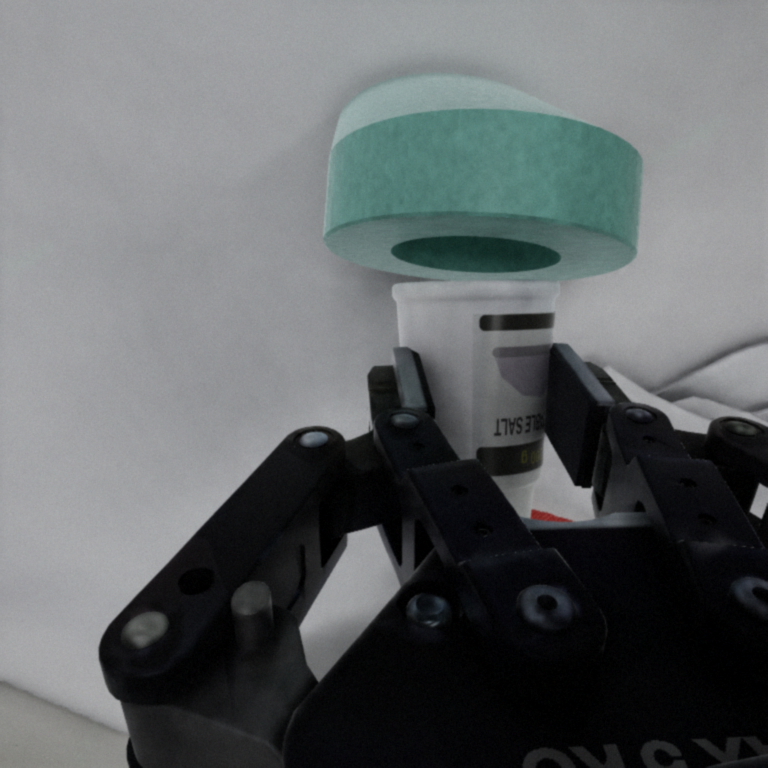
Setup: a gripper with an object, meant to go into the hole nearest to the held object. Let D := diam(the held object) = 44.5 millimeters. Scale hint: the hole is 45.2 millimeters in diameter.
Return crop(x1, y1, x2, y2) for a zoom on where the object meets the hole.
crop(320, 190, 680, 550)
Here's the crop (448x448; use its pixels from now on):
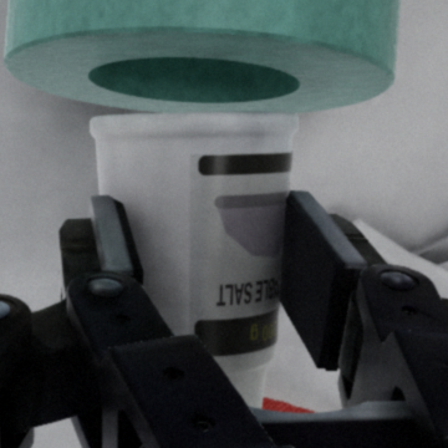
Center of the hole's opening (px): (191, 83)
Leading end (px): (192, 112)
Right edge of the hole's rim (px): (299, 88)
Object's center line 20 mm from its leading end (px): (190, 205)
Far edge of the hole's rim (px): (190, 102)
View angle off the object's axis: 89°
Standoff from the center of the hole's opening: 6.4 mm
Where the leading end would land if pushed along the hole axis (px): (194, 83)

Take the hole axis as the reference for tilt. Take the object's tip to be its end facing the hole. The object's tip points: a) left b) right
a

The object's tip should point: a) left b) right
b

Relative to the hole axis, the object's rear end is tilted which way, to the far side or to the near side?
Far side
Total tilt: 10°
